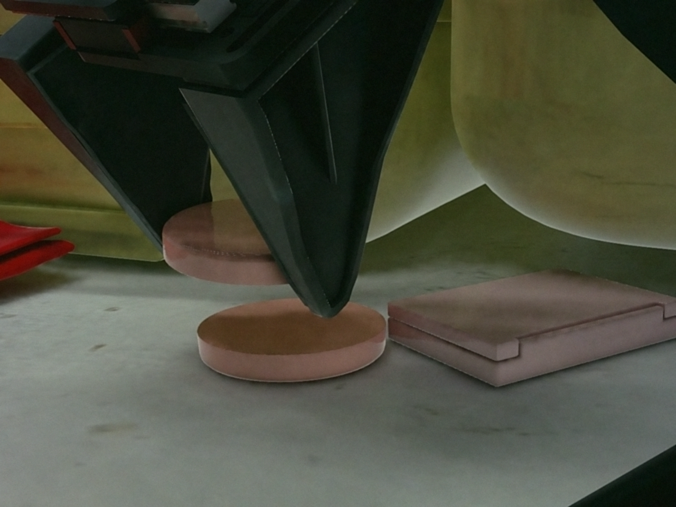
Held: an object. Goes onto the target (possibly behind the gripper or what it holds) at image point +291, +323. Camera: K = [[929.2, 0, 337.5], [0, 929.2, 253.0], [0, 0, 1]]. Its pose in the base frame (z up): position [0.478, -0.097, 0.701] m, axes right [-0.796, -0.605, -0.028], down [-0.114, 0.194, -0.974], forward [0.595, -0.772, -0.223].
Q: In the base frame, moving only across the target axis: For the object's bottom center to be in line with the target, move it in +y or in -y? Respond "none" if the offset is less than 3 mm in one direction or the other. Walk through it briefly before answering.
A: Move right ≈ 7.2 mm, along [-0.75, -0.66, 0.00]
Move away from the camera ≈ 7.0 mm, along [0.66, -0.75, 0.00]
y: 7.2 × -0.66 + 7.0 × -0.75 = -10.0 mm
Answer: -y
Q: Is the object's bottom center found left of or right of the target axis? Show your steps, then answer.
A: Bottom at [263, 249], target at [291, 323]
Gap along the axis ≈ 24.6 mm
Pushed straight on, it lands at [267, 331]
Its miss has a component of 24.4 px left
Scale that way ≈ 3.38 px/mm
Offset = 24.4 / 3.38 = 7.2 mm
Answer: left
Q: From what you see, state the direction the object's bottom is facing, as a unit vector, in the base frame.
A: [0.10, -0.07, -0.99]
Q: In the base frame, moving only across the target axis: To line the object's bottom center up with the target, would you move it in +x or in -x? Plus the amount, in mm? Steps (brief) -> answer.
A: Move right ≈ 7.2 mm, along [-0.75, -0.66, 0.00]
Move away from the camera ≈ 7.0 mm, along [0.66, -0.75, 0.00]
x: 7.2 × -0.75 + 7.0 × 0.66 = -0.8 mm
Answer: -x, 0.8 mm
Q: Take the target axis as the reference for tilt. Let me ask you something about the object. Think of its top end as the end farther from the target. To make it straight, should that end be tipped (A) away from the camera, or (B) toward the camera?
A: A
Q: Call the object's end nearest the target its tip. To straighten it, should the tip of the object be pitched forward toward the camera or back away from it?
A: The tip should be pitched forward toward the camera.
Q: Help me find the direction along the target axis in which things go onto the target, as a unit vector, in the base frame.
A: [0.00, 0.00, -1.00]
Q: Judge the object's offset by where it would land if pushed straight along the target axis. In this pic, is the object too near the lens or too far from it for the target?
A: Too near
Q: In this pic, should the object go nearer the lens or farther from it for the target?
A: Farther
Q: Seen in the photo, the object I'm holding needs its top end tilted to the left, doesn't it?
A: Yes
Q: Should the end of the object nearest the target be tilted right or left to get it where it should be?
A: right
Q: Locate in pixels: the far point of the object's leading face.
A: [264, 220]
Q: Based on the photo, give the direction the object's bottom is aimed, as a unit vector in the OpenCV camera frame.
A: [-0.01, 0.94, 0.33]
